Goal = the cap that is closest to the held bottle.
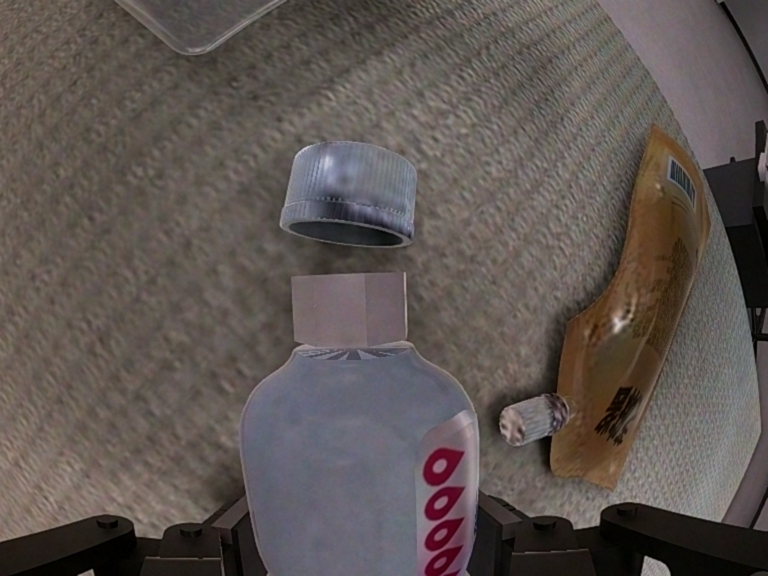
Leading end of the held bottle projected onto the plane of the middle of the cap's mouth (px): (355, 232)
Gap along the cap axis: 9.1 mm
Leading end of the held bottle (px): (350, 273)
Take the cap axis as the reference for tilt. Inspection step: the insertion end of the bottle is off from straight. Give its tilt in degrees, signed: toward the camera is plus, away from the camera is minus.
3°
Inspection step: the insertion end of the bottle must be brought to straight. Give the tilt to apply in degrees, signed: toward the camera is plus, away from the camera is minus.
-3°
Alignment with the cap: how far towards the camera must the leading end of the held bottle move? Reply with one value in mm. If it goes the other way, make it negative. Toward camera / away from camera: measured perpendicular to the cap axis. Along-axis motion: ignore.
-4.1
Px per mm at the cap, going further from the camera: 0.7
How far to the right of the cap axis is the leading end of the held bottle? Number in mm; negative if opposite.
2.1
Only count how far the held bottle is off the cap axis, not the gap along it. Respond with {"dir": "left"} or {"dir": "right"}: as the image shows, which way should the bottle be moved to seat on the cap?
{"dir": "left"}
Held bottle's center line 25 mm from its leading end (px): (354, 386)
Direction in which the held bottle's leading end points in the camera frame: [-0.03, -1.00, -0.04]
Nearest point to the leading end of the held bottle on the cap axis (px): (340, 273)
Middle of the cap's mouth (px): (345, 234)
